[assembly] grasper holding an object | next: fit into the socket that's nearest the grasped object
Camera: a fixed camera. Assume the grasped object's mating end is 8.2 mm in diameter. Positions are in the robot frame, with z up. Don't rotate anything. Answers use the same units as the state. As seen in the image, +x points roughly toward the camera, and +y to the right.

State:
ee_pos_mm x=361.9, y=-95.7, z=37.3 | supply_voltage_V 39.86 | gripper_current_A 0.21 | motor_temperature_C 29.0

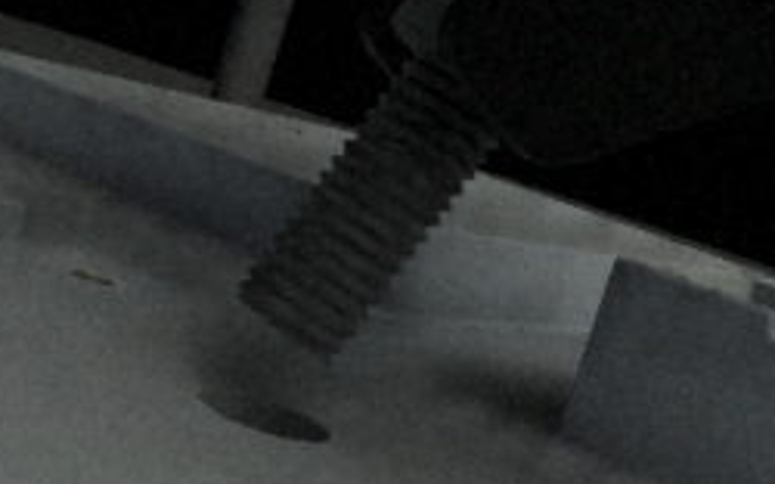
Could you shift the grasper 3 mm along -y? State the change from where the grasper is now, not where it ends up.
x=0.0, y=-3.0, z=0.0
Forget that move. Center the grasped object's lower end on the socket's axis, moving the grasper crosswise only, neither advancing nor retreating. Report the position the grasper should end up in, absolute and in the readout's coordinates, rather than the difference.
x=361.9, y=-95.2, z=37.3
